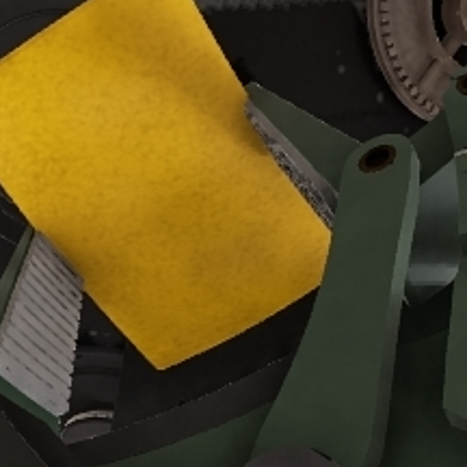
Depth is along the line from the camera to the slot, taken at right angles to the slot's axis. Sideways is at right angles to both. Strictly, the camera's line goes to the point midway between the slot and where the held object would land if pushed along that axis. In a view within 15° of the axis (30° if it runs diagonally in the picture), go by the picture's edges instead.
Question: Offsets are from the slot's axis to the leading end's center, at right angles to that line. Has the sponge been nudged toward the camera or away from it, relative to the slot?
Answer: Away from it
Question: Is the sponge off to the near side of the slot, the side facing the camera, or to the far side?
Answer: far
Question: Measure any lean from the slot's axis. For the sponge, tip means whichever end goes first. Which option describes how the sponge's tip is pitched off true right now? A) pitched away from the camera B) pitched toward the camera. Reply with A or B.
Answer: A
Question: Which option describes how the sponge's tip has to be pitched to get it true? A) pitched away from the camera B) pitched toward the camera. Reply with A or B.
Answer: B
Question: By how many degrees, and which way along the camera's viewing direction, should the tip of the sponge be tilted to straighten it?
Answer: 5° toward the camera
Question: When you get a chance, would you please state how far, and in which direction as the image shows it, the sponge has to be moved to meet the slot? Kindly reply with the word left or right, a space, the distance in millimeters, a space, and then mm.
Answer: left 10.0 mm
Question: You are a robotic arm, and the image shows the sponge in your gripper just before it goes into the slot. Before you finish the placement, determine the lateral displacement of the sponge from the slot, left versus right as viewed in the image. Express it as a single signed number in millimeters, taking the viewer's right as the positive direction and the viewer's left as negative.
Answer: +10.0 mm
